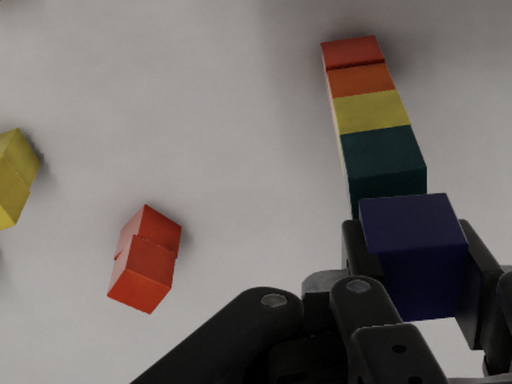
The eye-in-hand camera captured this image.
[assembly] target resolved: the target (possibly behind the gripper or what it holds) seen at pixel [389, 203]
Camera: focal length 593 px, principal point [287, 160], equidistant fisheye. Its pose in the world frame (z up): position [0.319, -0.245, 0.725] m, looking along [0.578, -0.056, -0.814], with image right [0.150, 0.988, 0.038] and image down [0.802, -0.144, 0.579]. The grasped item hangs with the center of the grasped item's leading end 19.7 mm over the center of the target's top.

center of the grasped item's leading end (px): [402, 231]
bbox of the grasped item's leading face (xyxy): [358, 191, 446, 268]
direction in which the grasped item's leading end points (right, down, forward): [0.00, -0.47, 0.88]
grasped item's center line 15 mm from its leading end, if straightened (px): [412, 267]
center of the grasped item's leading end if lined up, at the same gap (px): [400, 245]
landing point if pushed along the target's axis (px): [390, 189]

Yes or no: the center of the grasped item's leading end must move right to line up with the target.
no

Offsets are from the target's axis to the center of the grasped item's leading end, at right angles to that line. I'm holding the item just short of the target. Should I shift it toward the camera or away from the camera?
I should shift it away from the camera.

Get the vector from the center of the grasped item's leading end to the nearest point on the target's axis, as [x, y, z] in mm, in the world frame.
[5.6, -0.5, 0.0]

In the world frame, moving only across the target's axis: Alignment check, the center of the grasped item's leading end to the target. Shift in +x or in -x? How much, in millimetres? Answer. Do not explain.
6 mm +x

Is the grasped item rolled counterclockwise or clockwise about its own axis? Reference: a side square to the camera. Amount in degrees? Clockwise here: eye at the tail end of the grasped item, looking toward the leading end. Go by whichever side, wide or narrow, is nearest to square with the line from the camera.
14.2 degrees clockwise

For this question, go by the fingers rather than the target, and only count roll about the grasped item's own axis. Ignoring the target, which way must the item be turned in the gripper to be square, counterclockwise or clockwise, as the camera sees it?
It must be turned clockwise in the gripper.

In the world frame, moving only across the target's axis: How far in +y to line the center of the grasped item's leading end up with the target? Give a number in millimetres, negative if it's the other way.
0

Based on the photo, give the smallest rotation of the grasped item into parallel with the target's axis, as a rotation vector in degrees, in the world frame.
[-1, 8, 0]

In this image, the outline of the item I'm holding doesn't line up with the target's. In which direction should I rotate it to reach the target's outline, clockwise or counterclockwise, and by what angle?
Counterclockwise, 4.1°.

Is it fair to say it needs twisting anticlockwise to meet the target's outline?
Yes

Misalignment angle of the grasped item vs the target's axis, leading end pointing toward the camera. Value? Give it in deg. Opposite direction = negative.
-7.6

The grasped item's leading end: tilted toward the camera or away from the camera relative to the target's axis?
away
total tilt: 7.6 degrees
